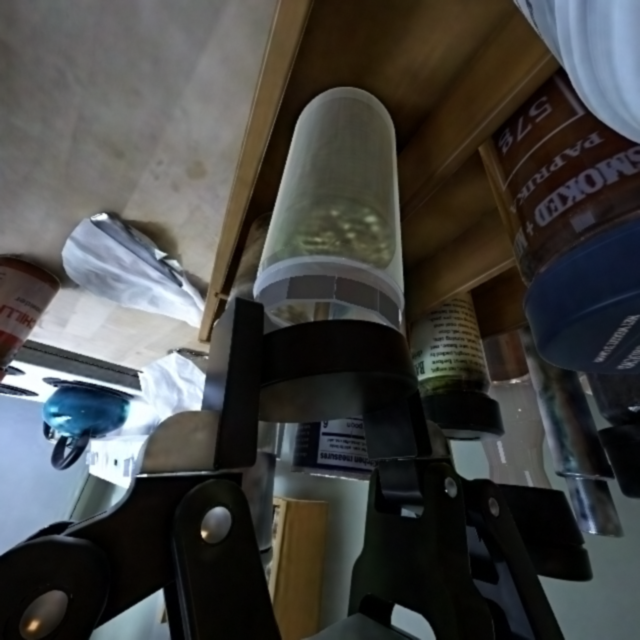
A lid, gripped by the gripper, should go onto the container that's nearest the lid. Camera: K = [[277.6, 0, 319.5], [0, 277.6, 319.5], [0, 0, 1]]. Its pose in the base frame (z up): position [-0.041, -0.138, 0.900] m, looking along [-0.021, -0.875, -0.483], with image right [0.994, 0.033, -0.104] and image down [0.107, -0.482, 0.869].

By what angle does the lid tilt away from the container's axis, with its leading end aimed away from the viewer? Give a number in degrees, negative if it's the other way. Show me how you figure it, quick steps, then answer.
If it were straight, the lid would be seen about 70° from end-on
It's seen about 68° from end-on
Its back end leans 70 - 68 = 2° toward the viewer, so its leading end points away from the viewer
Final answer: +2
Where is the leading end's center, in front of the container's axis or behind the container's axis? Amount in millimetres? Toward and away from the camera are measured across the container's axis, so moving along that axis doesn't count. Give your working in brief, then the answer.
Leading end at (322, 361), container at (323, 338)
Gap along the axis ≈ 6.0 mm
Pushed straight on, it lands at (324, 343)
Its miss has a component of 4.9 px away from the viewer
Scale that way ≈ 1.36 px/mm
Offset = 4.9 / 1.36 = 3.6 mm
Final answer: 3.6 mm behind
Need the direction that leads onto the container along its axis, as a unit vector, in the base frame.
[0.00, 0.00, -1.00]
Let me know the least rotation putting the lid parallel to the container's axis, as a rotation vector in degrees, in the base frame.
[3, -12, 0]
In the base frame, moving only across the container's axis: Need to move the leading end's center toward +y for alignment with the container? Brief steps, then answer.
Move to the right ≈ -0.2 mm, along [1.00, 0.00, 0.00]
Move away from the viewer ≈ -3.6 mm, along [0.00, -1.00, 0.00]
y: -0.2 × 0.0 + -3.6 × -1.0 = 3.6 mm
Final answer: yes
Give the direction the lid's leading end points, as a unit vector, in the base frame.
[-0.21, -0.04, -0.98]
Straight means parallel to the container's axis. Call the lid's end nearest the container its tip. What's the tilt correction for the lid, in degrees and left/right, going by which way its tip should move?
12° right
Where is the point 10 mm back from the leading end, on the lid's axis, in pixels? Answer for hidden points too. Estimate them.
(326, 394)
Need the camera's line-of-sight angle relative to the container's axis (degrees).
65
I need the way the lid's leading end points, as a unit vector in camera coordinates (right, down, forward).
[-0.11, -0.85, 0.51]
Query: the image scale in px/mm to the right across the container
3.3
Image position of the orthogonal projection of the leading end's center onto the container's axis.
(321, 357)
